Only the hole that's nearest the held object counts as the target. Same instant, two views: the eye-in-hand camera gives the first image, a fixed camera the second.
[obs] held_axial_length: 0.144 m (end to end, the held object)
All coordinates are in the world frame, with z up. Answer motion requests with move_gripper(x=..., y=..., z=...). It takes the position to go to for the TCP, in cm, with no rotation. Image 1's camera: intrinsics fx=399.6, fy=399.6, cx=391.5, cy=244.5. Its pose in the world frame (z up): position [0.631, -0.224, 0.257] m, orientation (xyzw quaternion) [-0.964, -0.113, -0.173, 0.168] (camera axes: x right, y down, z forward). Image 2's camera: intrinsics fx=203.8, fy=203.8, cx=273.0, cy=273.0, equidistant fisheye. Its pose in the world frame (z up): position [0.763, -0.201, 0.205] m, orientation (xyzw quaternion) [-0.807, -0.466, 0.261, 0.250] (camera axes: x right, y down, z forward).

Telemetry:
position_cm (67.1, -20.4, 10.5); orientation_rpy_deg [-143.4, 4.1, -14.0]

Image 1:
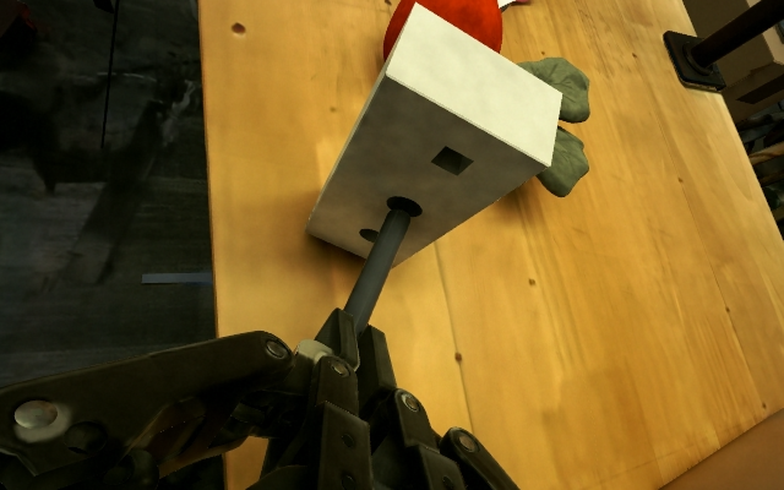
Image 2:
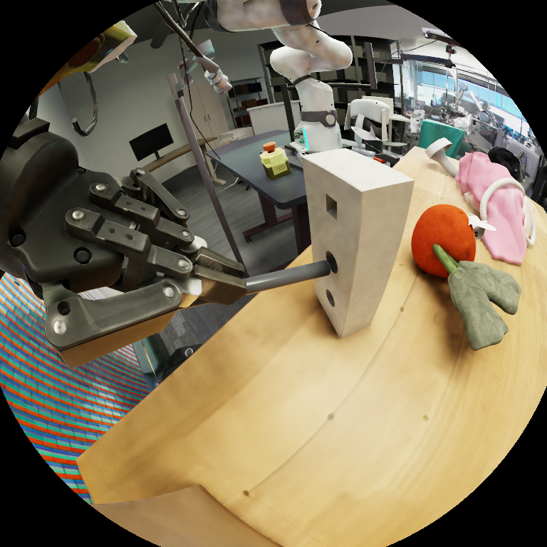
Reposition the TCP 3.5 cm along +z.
move_gripper(x=67.1, y=-20.4, z=14.0)

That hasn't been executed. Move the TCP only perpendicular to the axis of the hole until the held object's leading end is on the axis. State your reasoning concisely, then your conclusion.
Now at (67.1, -20.4, 10.5)
Move by (0.0, 0.0, 0.3)
x: 67.1 + 0.0 = 67.1
y: -20.4 + 0.0 = -20.4
z: 10.5 + 0.3 = 10.8
So: move_gripper(x=67.1, y=-20.4, z=10.8)
